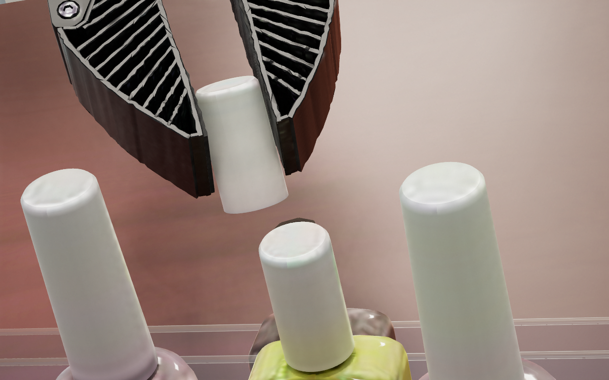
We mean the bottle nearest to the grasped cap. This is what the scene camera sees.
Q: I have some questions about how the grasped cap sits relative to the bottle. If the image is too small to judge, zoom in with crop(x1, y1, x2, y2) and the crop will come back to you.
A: crop(90, 20, 390, 320)
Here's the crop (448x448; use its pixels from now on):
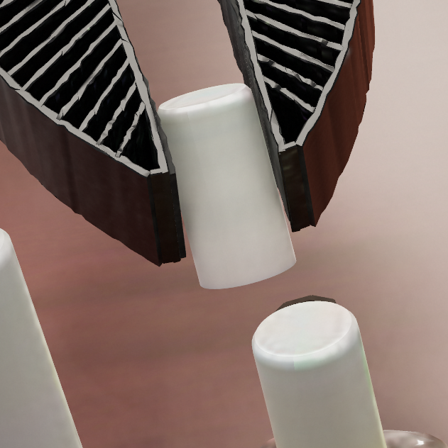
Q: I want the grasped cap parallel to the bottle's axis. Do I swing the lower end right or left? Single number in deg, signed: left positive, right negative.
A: 1
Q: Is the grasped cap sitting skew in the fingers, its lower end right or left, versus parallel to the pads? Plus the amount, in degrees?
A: 0 degrees
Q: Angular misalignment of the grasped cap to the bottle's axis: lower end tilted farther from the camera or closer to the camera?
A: Closer
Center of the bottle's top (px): x=304, y=315
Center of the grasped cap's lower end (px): x=248, y=272
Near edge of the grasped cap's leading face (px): x=250, y=283
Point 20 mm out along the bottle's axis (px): x=279, y=212
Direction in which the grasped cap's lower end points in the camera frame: [0.24, 0.94, 0.23]
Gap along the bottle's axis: 11.5 mm
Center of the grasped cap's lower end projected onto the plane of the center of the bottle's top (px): x=262, y=330
